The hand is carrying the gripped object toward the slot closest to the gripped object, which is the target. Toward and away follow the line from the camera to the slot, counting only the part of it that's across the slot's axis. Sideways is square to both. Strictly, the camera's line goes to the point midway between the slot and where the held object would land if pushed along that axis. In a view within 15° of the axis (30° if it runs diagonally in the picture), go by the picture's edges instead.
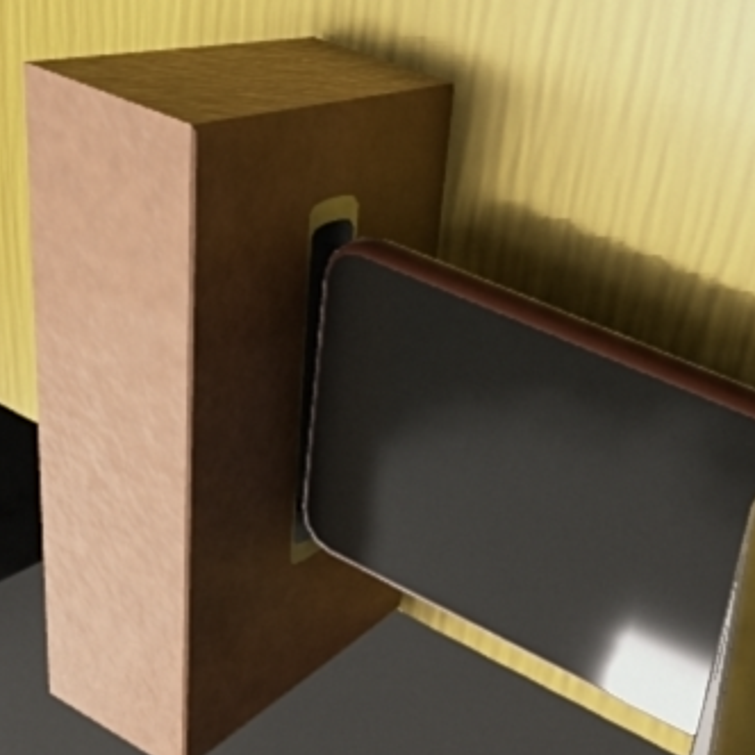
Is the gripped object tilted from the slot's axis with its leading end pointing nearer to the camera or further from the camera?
nearer
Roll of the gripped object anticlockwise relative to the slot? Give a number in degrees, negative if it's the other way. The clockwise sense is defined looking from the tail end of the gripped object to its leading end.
-0.5
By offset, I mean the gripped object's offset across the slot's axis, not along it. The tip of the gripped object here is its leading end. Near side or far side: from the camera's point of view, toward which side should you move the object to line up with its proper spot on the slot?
Far side
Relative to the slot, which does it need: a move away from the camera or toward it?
away
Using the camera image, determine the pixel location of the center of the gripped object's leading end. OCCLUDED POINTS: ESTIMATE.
(323, 387)
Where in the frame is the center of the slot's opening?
(323, 388)
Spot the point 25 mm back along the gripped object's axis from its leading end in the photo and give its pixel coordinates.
(420, 431)
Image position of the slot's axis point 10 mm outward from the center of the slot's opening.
(359, 404)
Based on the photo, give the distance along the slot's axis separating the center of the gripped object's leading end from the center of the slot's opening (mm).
2.0
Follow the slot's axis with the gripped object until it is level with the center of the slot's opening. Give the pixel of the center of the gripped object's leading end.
(316, 384)
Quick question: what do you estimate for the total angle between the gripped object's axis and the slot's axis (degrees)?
2.0
